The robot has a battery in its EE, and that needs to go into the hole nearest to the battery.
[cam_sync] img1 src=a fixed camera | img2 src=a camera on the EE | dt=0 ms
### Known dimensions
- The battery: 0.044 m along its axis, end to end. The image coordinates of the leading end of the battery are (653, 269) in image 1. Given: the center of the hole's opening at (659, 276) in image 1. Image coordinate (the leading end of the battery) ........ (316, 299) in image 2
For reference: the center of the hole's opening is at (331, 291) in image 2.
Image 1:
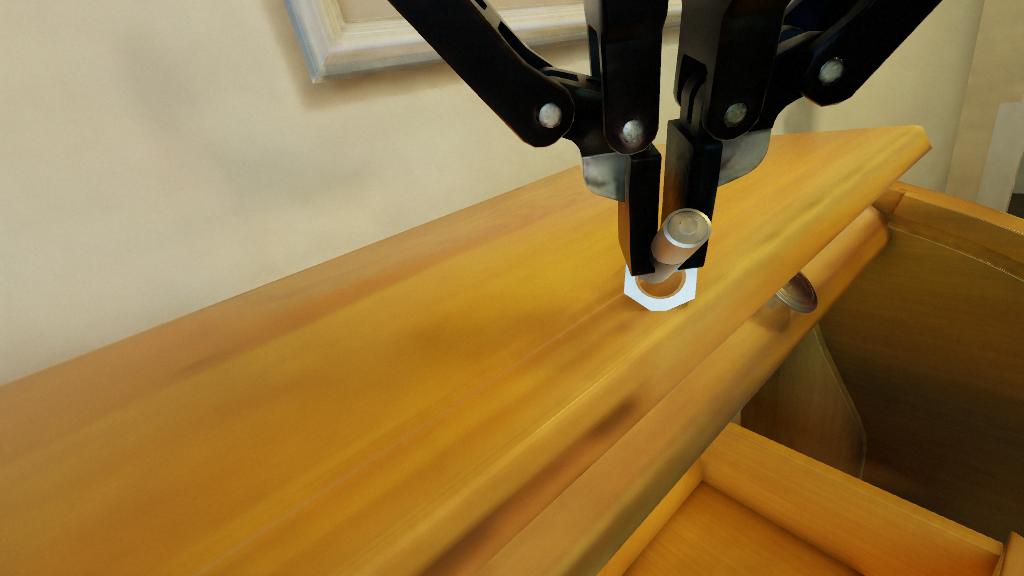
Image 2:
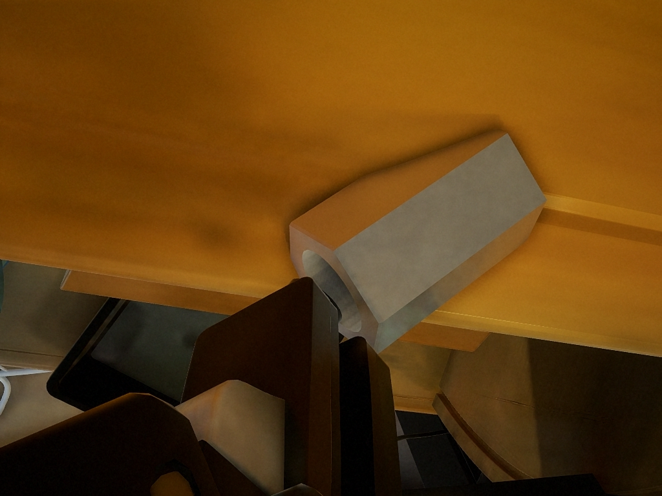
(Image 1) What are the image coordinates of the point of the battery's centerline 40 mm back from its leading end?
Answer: (684, 231)
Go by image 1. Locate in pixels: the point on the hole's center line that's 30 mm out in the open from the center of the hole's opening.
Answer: (661, 281)
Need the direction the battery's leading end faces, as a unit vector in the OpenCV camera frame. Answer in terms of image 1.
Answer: [0.15, 0.19, 0.97]
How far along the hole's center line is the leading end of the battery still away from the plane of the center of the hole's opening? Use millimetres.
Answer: 3.8 mm
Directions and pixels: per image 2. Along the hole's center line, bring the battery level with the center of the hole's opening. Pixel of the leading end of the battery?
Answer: (335, 286)
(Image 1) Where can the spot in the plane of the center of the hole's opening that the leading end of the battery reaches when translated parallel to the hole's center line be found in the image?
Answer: (653, 269)
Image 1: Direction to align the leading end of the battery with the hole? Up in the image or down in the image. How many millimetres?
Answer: Down, 2.5 mm
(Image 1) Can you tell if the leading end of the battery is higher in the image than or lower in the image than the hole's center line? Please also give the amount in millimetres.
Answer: Higher, 2.5 mm
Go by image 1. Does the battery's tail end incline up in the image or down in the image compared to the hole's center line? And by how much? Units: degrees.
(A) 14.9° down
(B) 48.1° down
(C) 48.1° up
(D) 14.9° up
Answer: D
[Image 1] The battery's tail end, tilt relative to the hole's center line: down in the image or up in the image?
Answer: Up
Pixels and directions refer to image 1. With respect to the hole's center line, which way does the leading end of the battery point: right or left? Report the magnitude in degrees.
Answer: Left, 10.0°
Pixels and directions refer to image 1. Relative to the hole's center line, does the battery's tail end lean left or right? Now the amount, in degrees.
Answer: Right, 10.0°
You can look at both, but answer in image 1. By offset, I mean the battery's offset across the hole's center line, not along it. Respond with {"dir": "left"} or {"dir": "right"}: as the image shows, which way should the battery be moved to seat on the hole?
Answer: {"dir": "right"}
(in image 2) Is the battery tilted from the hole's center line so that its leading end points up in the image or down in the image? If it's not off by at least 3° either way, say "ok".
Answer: Up
